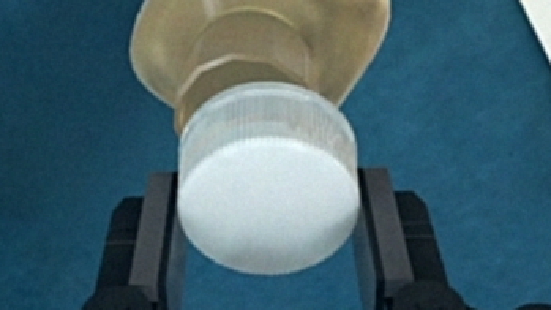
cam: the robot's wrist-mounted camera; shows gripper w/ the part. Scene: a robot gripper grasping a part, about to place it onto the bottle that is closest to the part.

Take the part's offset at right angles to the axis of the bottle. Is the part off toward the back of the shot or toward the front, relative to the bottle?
Toward the back

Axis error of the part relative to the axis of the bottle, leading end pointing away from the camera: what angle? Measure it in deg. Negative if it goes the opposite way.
-5

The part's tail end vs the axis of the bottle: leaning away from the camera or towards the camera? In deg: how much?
5° away

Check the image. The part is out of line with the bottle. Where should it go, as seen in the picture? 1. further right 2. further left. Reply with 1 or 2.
2

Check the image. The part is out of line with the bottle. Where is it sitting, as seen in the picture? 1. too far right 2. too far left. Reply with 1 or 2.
1

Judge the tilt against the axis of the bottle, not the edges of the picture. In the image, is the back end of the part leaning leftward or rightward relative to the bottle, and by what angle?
Rightward, 4°

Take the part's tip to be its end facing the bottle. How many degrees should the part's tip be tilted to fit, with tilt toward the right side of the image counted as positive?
4°

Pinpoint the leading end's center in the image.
[267, 154]

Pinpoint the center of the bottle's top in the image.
[245, 119]

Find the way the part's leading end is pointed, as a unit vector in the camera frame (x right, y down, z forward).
[0.01, -0.56, 0.83]

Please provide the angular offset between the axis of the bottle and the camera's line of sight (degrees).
31

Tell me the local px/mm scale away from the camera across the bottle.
3.9

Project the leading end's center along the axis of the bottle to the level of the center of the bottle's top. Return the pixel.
[268, 136]

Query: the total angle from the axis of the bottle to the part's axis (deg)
6
